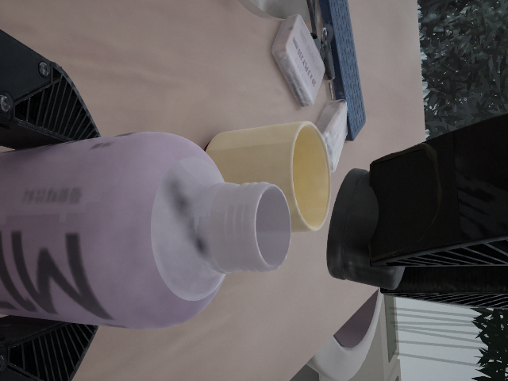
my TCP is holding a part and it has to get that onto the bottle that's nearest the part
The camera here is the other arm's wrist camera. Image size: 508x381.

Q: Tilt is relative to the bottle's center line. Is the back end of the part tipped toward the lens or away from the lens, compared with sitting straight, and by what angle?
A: Away from the lens, 4°
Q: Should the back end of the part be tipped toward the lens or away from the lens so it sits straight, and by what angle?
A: Toward the lens, 4°
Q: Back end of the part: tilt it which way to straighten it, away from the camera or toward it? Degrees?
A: Toward the camera, 4°
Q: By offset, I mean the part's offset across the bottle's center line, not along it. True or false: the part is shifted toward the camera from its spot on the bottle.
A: False
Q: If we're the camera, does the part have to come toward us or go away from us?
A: toward us
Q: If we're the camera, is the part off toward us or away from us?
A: away from us
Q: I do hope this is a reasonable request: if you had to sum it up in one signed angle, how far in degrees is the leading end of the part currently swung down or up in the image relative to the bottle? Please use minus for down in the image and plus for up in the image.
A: +13°
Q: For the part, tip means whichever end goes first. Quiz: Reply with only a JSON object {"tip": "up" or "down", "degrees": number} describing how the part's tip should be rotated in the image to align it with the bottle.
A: {"tip": "down", "degrees": 13}
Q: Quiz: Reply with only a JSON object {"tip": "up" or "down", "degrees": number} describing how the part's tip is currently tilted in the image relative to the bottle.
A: {"tip": "up", "degrees": 13}
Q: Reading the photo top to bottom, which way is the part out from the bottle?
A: Toward the top
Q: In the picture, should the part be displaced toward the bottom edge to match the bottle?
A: Yes
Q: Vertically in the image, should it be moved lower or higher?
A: Lower
